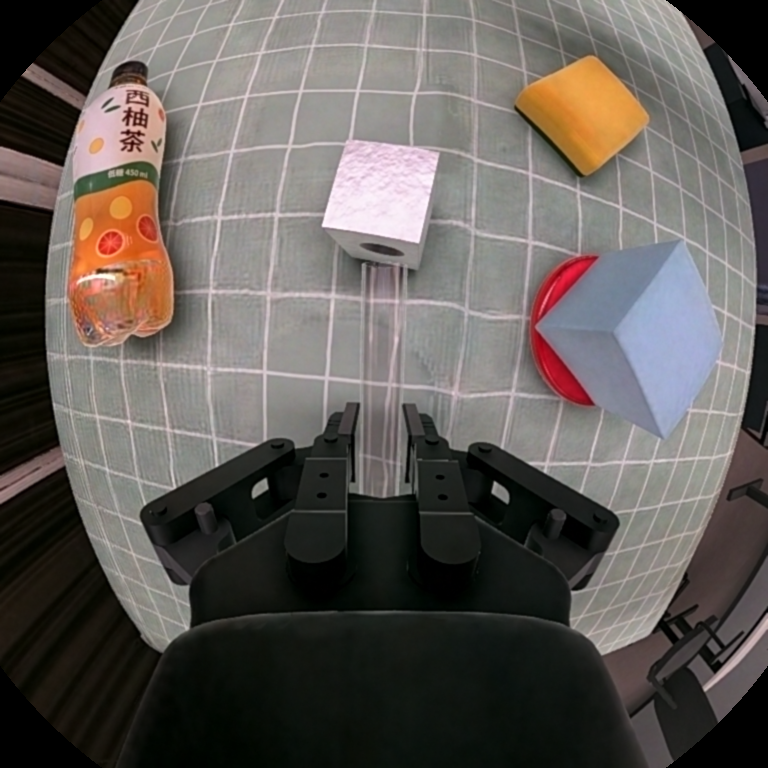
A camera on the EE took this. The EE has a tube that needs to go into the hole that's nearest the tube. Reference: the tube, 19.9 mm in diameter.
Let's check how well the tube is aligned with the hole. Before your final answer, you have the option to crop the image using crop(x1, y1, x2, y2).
crop(290, 190, 530, 430)
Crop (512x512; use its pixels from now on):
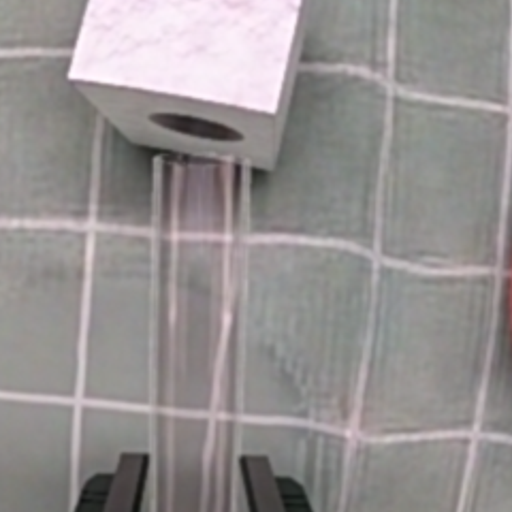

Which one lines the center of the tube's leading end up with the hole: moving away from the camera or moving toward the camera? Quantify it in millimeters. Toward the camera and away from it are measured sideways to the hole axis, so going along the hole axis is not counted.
Can't tell exactly from this view: somewhere between 1.0 mm toward and 9.0 mm away. I'd look again from closer, or from another side.

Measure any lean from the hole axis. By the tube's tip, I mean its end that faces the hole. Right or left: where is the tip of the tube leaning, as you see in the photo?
left

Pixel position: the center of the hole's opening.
(196, 127)

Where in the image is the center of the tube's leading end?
(202, 158)

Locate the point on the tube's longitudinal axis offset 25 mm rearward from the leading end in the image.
(199, 277)

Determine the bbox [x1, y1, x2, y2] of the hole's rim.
[148, 113, 244, 141]

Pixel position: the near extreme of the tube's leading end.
(204, 151)

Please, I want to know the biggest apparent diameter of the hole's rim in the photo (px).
99

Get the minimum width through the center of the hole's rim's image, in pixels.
19

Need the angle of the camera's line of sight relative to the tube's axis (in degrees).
82

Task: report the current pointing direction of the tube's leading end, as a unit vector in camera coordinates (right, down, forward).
[0.03, -0.98, -0.22]

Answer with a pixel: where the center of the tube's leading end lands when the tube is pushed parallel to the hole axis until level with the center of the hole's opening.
(209, 128)
